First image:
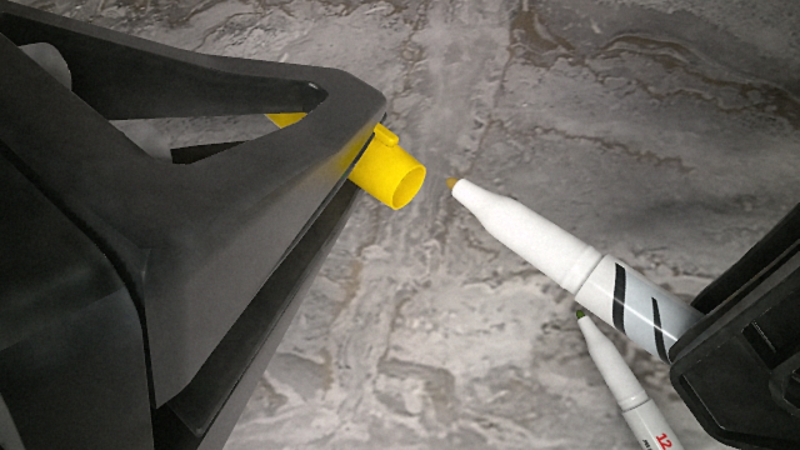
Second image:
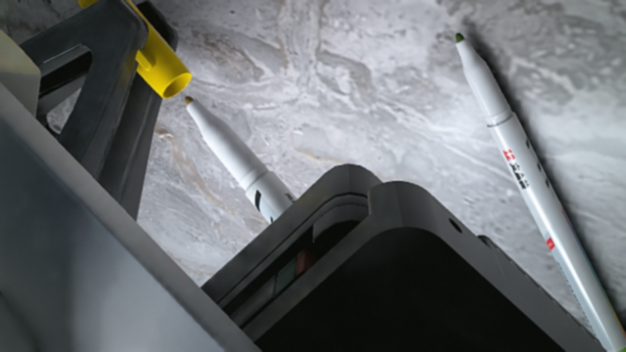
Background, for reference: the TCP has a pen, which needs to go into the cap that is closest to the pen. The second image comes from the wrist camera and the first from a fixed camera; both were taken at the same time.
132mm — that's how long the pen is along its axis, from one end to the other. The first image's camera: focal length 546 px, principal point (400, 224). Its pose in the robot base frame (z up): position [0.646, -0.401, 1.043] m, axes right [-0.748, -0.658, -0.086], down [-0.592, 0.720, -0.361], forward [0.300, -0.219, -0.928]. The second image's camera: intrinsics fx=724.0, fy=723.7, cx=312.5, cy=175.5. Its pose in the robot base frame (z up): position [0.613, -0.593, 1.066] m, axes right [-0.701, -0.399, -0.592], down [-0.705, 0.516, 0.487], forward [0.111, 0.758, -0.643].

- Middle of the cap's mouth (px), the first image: (408, 187)
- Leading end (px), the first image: (446, 179)
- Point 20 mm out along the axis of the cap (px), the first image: (486, 244)
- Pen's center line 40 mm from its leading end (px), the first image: (630, 302)
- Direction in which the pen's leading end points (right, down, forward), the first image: [-0.74, -0.55, 0.38]
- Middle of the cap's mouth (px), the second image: (177, 85)
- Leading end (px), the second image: (185, 96)
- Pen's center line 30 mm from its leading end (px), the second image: (253, 176)
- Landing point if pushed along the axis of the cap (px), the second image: (171, 80)
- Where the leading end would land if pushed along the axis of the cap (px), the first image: (422, 162)

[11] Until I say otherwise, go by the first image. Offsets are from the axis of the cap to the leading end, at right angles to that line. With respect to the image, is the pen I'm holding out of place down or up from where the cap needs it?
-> up

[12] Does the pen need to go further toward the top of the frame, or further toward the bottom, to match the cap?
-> Further toward the bottom

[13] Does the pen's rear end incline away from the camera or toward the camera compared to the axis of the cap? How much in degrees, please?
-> Toward, 0.9 degrees
